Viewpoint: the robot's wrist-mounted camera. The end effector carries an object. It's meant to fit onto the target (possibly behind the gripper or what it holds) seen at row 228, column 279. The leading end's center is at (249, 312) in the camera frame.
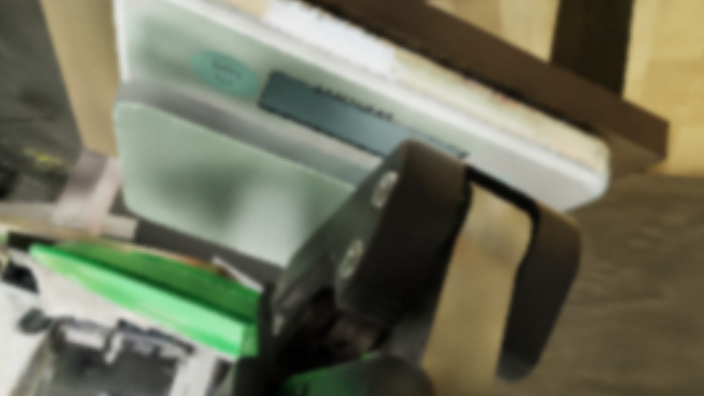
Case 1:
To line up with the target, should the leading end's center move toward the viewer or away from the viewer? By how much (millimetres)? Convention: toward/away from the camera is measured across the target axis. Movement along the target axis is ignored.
Can't tell exactly from this view: probably between 2.0 mm toward and 16.0 mm away. I'd look again from closer, or from another side.

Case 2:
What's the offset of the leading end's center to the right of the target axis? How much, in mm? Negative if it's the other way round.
-1.3

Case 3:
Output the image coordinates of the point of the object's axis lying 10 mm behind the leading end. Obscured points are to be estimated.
(240, 333)

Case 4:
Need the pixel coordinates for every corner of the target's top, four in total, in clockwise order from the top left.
(107, 92), (514, 252), (365, 295), (125, 212)

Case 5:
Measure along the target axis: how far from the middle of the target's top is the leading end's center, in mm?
43.0 mm

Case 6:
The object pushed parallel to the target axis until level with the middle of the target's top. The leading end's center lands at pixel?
(277, 223)
